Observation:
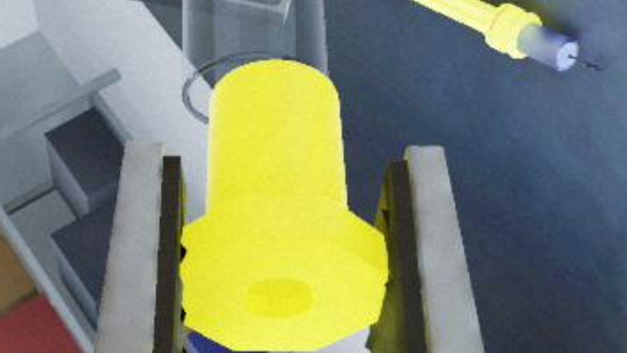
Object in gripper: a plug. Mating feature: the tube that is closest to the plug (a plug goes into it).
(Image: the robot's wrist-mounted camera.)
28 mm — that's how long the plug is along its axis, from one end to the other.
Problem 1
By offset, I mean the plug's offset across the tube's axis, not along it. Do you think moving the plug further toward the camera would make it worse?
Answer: Yes

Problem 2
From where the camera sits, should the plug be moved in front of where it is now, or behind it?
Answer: behind

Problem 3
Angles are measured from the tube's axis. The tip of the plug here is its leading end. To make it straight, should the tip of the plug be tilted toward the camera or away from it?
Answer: The tip should be tilted 10° toward the camera.

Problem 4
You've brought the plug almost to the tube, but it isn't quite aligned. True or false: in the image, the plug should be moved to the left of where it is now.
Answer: True
